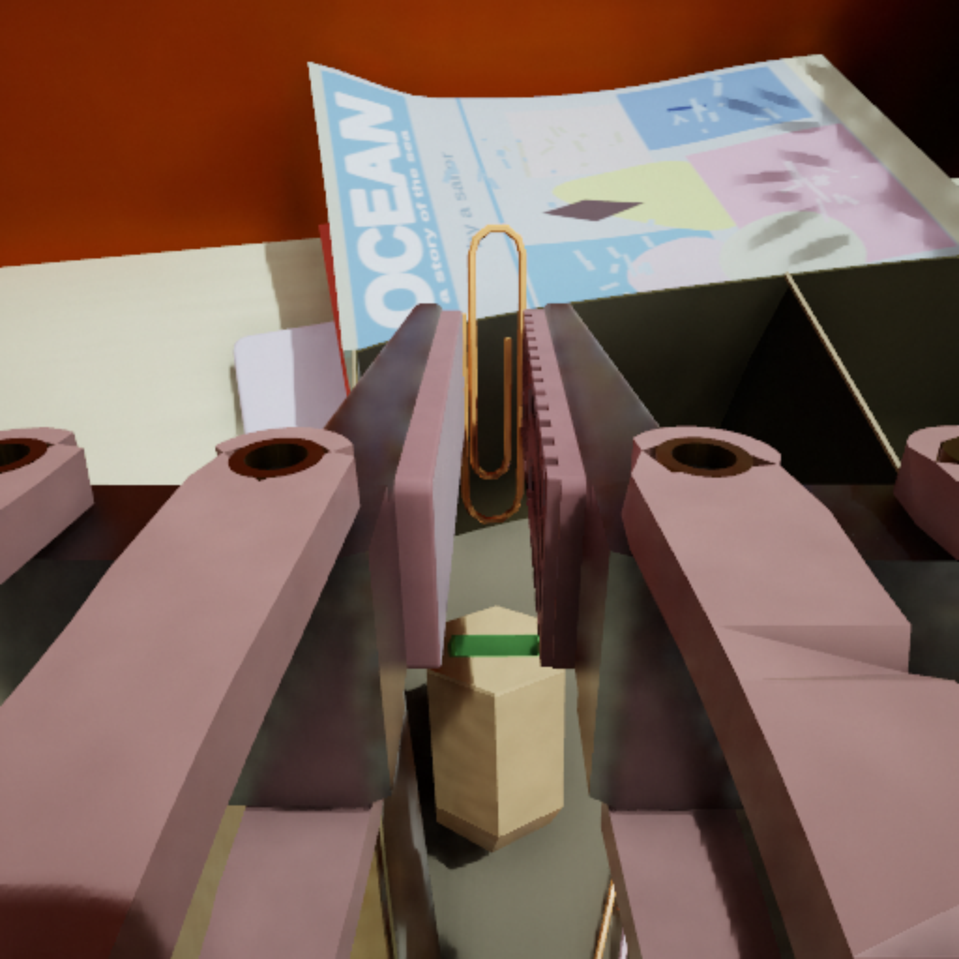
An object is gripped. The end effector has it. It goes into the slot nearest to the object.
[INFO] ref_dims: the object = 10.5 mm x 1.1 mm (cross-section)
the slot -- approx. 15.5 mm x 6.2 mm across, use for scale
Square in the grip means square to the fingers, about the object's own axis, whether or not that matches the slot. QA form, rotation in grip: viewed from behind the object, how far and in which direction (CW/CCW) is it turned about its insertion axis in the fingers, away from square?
12° CCW

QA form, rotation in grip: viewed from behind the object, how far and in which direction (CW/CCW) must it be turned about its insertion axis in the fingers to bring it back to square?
12° CW

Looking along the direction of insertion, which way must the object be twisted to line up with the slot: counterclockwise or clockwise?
clockwise

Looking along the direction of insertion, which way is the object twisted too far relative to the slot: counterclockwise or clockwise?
counterclockwise

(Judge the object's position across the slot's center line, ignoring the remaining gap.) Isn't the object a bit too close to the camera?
No

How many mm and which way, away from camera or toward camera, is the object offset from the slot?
3.2 mm away from the camera.
